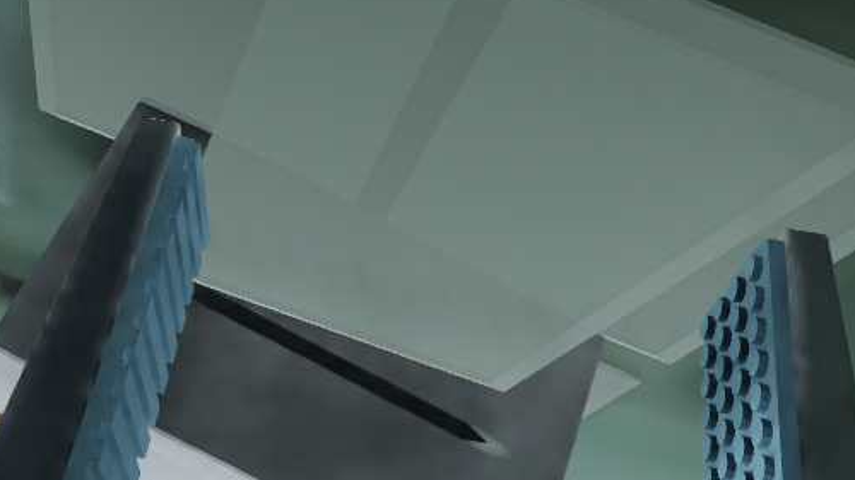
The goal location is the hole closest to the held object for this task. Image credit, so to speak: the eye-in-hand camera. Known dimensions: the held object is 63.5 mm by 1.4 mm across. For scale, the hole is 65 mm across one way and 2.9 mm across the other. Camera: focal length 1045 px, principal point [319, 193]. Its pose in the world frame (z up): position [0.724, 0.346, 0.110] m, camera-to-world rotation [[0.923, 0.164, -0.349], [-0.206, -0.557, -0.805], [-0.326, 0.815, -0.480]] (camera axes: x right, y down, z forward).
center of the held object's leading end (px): [334, 331]
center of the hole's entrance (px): [319, 355]
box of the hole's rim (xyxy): [147, 266, 487, 442]
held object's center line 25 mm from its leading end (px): [384, 277]
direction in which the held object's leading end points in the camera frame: [-0.29, 0.44, 0.85]
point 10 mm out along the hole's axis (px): [336, 338]
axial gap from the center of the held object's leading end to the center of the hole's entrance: 2 mm
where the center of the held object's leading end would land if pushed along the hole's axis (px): [331, 334]
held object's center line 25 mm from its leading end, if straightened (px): [382, 283]
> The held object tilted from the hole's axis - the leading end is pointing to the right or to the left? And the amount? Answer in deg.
1° left
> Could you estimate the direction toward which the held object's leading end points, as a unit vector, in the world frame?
[-0.49, -0.87, 0.04]
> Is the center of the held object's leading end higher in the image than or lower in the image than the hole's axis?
higher
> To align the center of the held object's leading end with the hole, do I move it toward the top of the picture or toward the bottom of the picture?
down
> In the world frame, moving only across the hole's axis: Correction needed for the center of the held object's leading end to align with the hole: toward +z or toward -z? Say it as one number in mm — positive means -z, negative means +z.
-4
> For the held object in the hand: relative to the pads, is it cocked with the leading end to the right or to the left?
left
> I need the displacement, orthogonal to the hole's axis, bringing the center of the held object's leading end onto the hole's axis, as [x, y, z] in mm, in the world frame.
[-0.7, 0.4, 4.4]
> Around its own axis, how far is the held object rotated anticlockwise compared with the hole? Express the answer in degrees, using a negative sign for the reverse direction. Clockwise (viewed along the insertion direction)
+9
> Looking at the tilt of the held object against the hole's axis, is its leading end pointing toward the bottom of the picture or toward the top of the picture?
down
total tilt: 2°
